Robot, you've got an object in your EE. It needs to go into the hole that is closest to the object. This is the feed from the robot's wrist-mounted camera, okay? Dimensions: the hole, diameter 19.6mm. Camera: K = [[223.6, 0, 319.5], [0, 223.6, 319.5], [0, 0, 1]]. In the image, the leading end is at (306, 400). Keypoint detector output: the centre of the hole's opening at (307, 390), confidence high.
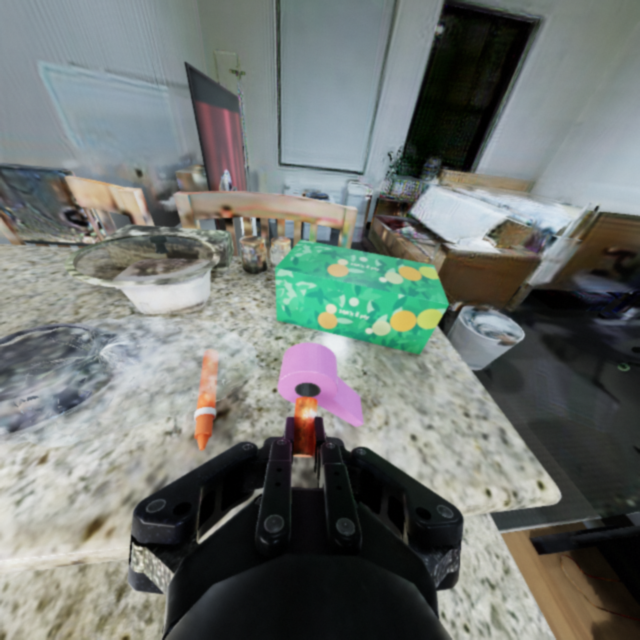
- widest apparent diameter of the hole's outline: 22 px
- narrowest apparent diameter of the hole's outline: 13 px
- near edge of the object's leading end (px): (307, 396)
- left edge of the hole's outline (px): (296, 389)
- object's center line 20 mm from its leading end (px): (304, 425)
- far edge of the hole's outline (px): (307, 396)
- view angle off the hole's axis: 57.4°
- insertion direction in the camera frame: [0.02, -0.64, 0.77]
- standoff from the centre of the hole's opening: 8.9 mm
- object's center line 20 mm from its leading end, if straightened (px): (305, 424)
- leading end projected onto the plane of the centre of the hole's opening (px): (307, 391)

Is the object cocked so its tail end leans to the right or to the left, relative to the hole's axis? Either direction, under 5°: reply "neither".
neither

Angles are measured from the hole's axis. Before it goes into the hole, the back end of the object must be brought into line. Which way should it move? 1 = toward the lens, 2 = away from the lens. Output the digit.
1

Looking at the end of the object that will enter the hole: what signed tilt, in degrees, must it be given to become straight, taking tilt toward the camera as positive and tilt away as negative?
-11.7°
